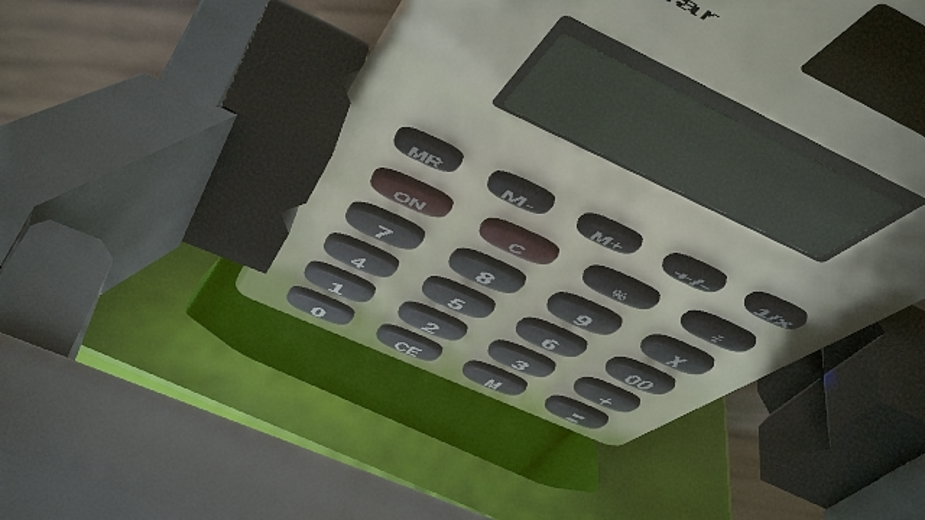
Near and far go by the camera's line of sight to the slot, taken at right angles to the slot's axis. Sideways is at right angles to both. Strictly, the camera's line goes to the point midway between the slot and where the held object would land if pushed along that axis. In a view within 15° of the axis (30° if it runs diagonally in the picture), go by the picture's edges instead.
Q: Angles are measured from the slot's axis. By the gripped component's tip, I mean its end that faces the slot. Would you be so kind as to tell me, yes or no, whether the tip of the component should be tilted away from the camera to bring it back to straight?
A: No
